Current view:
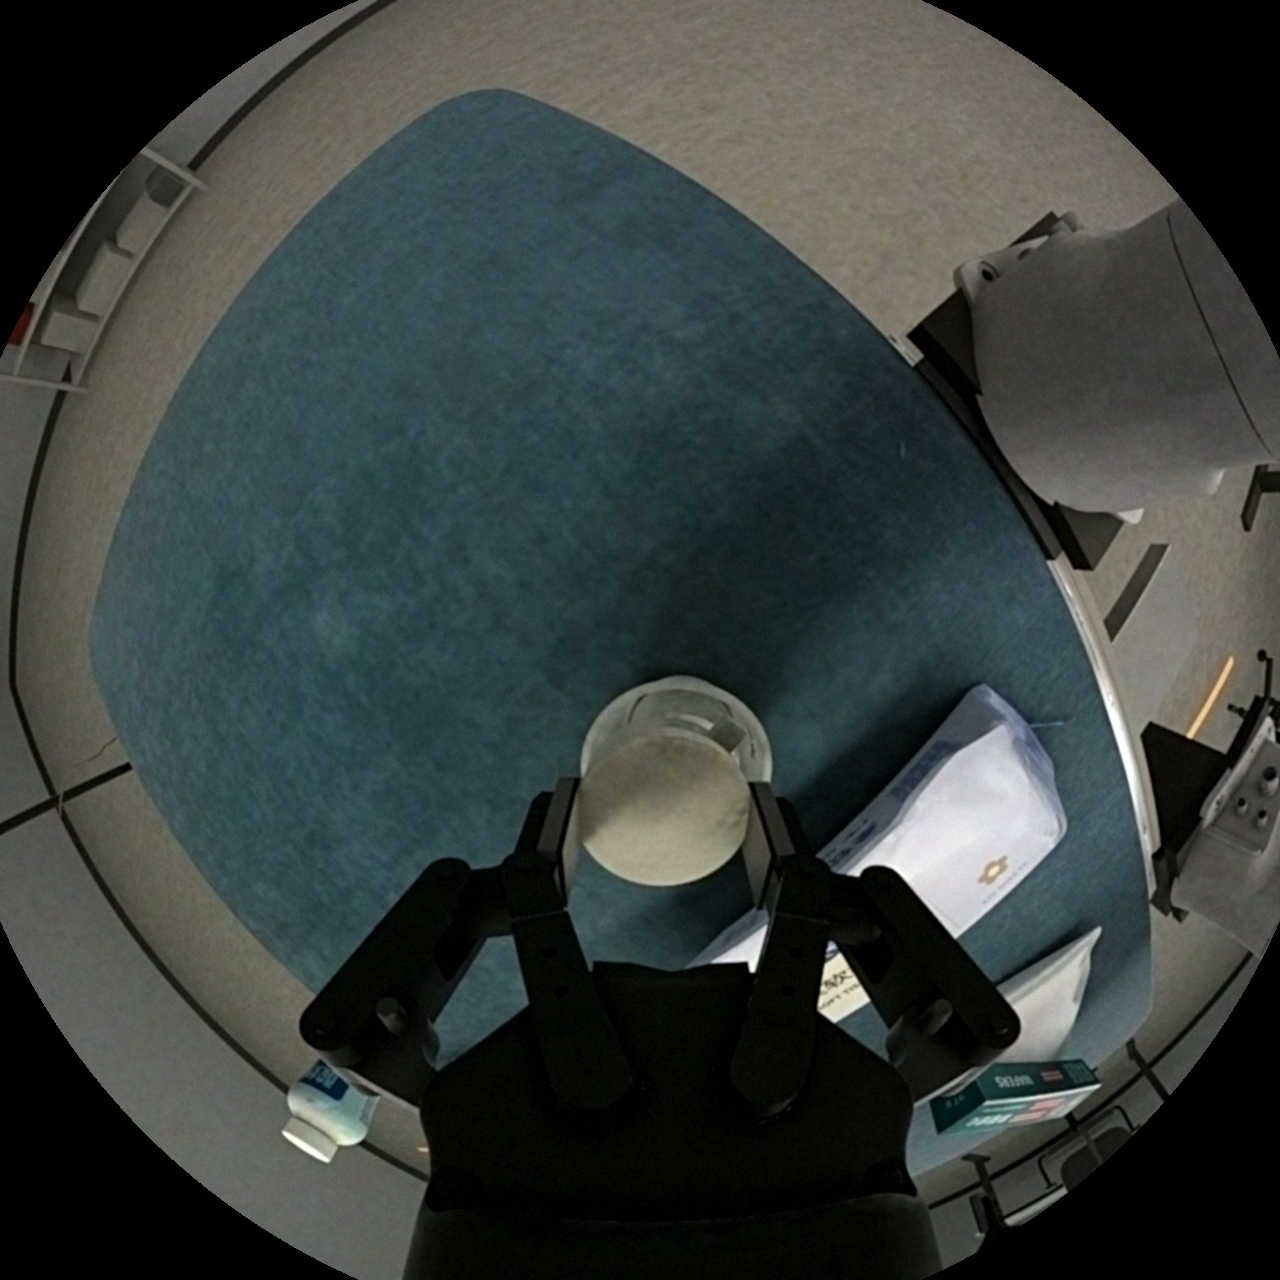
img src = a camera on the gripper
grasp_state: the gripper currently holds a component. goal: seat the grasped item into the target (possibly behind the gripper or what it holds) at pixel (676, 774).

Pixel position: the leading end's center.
(661, 789)

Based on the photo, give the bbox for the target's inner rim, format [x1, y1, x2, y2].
[588, 689, 764, 847]

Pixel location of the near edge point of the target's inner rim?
(681, 688)

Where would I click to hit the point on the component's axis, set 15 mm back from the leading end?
(663, 811)

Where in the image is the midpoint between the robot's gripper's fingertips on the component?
(662, 810)

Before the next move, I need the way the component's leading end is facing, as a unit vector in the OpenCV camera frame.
[0.01, -0.16, 0.99]

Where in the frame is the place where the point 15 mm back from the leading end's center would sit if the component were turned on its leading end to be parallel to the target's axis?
(660, 811)

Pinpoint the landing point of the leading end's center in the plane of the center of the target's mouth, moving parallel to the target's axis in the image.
(664, 766)

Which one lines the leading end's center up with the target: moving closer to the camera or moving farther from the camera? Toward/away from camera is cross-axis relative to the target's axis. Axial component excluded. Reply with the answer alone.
farther

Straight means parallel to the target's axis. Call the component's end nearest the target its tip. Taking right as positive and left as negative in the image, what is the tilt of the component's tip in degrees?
-4°

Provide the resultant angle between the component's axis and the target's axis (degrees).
4 degrees
